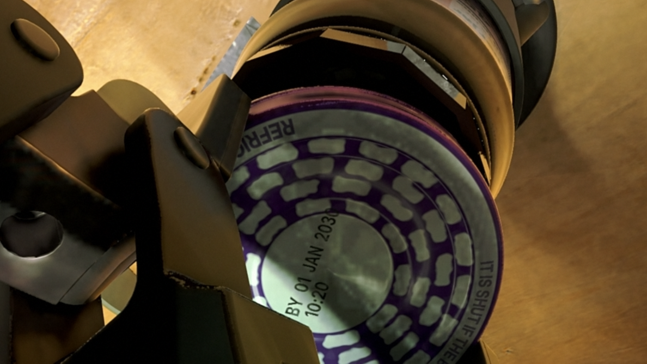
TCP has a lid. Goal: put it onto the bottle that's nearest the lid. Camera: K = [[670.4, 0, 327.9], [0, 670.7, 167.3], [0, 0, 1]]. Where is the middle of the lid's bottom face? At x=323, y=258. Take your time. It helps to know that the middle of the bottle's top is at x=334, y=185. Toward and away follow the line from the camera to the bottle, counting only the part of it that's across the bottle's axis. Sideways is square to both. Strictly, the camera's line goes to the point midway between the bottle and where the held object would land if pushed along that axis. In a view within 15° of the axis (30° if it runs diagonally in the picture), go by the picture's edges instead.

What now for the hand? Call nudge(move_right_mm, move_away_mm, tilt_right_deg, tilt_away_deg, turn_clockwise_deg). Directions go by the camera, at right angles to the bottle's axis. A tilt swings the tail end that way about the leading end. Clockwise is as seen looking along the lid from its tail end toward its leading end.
nudge(-4.2, -9.1, -16, 13, 0)
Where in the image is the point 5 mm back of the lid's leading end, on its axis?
x=326, y=269
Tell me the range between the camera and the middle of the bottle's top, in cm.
13.6 cm
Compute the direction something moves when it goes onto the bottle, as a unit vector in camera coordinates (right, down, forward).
[0.22, -0.39, 0.90]
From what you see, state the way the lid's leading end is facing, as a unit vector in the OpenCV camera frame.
[-0.12, -0.31, 0.94]
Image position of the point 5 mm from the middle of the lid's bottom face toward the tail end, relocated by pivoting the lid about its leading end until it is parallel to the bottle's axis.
x=317, y=271
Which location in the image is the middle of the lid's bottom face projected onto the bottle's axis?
x=321, y=211
